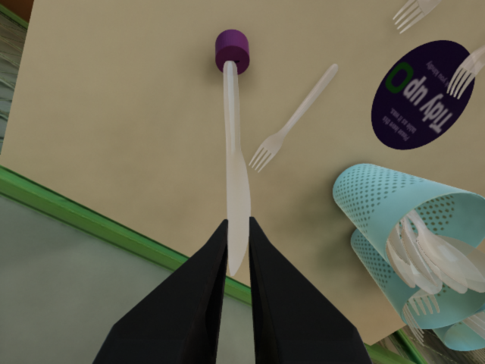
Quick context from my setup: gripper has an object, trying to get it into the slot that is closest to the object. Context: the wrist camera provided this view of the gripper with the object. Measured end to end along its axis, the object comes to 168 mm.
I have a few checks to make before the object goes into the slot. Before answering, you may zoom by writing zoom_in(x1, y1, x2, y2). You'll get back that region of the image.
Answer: zoom_in(180, 10, 280, 110)
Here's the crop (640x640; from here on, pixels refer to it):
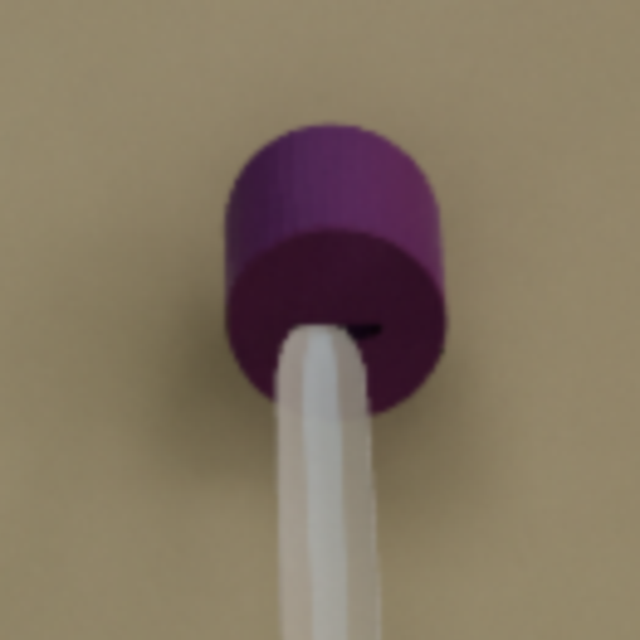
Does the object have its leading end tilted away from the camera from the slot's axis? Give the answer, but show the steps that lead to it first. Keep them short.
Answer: Leading end at (318, 326)
30 mm back along its center line: (327, 500)
If it were straight, that would be at (325, 518)
The difference has a component of 17.5 px towards the camera
At about 5.58 px/mm, that's 17.5 / 5.58 = 3.1 mm
Its back end leans asin(3.1 / 30) = 6° that way, so its leading end points away from the camera
Answer: Yes
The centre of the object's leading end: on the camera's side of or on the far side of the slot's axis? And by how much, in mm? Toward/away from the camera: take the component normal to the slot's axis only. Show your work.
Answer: Leading end at (318, 326), slot at (337, 334)
Gap along the axis ≈ 4.7 mm
Pushed straight in, it lands at (317, 297)
Its miss has a component of 37.1 px towards the camera
Scale that way ≈ 6.41 px/mm
Offset = 37.1 / 6.41 = 5.8 mm
Answer: 5.8 mm to the camera's side
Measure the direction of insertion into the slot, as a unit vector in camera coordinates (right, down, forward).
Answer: [-0.05, -0.98, 0.19]
